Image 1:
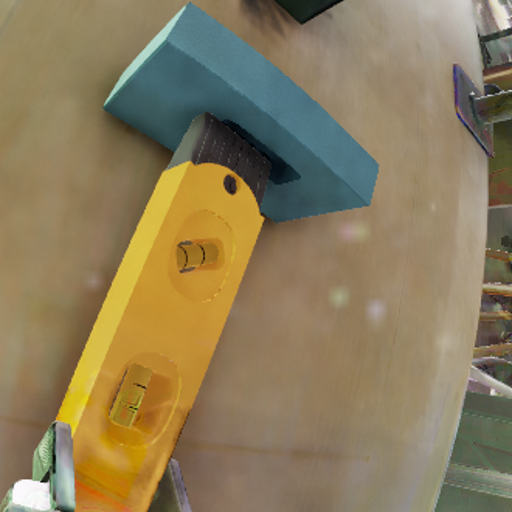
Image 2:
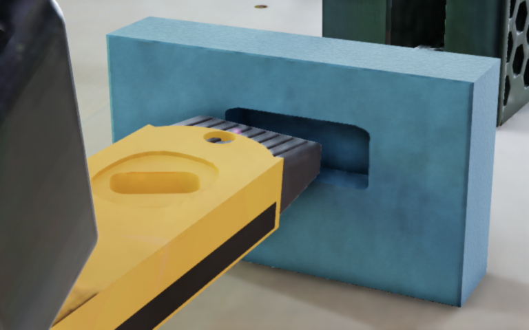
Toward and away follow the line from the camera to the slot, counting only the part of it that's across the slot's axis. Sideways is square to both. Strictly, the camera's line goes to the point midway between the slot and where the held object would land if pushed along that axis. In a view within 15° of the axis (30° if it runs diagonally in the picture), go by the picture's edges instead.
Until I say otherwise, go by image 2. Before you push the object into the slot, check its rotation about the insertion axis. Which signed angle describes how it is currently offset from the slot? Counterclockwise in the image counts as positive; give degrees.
-4°
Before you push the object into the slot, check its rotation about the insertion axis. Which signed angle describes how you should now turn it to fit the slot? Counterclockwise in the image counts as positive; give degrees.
+4°
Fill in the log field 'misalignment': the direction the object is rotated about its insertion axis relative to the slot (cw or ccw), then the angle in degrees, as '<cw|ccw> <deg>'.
cw 4
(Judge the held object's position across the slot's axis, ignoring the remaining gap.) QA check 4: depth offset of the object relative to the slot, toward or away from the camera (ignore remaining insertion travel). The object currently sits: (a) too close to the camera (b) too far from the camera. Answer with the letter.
b
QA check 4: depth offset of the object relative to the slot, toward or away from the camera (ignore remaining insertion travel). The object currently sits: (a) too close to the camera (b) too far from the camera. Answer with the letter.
b
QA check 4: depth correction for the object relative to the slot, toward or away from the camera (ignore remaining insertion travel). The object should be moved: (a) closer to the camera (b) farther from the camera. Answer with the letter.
a
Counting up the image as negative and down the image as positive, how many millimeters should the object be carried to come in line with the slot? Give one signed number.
+6.8 mm
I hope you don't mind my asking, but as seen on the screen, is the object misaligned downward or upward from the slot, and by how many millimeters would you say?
Upward, 6.8 mm
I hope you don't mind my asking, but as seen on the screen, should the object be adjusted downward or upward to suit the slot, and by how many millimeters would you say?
Downward, 6.8 mm
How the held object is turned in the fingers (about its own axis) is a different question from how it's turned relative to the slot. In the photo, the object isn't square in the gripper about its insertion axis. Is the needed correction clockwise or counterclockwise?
Counterclockwise
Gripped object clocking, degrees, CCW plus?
-5°
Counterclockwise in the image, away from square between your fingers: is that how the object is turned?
No
